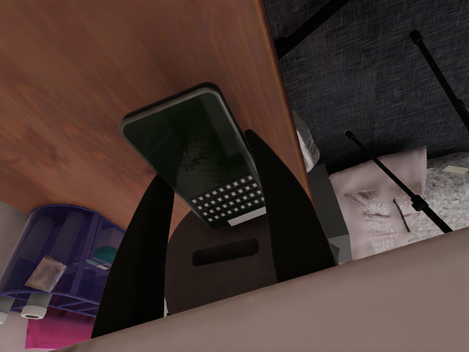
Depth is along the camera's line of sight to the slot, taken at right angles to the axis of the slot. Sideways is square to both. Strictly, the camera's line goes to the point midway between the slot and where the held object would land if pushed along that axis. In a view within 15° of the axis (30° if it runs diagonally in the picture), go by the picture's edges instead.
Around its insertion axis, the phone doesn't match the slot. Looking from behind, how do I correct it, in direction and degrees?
Clockwise by 6°
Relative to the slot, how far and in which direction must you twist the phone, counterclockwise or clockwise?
Twist it 6° clockwise.
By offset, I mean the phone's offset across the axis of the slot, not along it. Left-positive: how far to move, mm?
31.0 mm
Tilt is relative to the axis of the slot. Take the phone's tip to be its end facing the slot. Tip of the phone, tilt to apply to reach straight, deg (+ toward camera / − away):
-11°
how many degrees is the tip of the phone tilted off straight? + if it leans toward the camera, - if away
+11°
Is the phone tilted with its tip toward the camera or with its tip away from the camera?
It's tilted 11° with its tip toward the camera.
